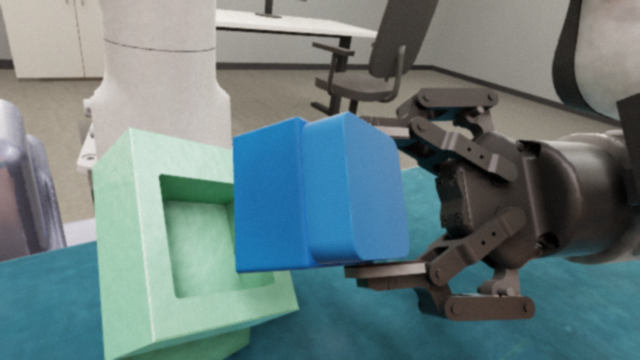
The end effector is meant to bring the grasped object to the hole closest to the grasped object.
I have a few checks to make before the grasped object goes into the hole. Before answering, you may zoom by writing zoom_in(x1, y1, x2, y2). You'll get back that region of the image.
zoom_in(110, 50, 420, 360)
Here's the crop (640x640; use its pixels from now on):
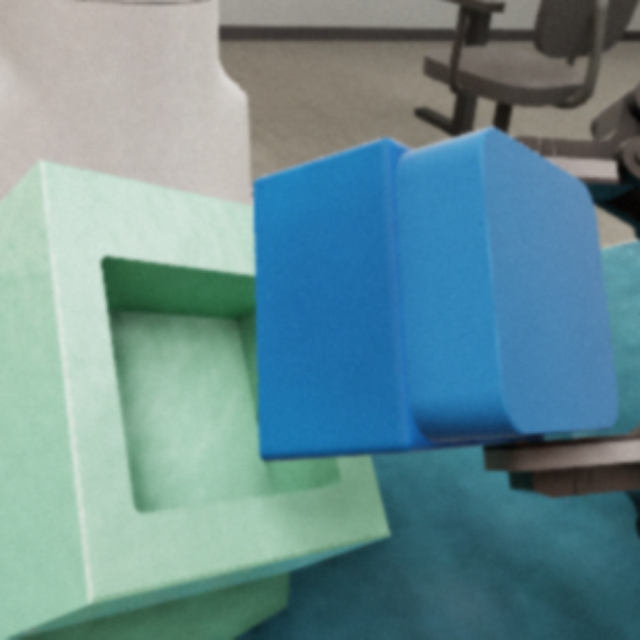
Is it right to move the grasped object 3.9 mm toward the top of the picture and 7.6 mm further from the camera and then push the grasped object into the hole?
No. That move goes the wrong way. Tilt the grasped object's tail end 16° toward the top of the picture, pivoting on its leading end. Shift the grasped object 3.9 mm toward the top of the picture and 7.6 mm nearer to the camera. Then slide it straight in.
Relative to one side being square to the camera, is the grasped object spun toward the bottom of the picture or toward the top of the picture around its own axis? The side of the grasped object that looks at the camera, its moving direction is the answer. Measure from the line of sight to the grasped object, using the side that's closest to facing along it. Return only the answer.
up
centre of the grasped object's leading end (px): (346, 325)
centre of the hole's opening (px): (229, 377)
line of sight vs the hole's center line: 42°
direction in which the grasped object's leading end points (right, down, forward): [-0.84, 0.17, 0.51]
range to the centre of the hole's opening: 22.7 cm
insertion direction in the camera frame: [-0.73, 0.43, 0.53]
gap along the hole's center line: 39.3 mm
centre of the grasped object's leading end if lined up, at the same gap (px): (321, 322)
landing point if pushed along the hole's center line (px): (253, 378)
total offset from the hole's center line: 8.5 mm
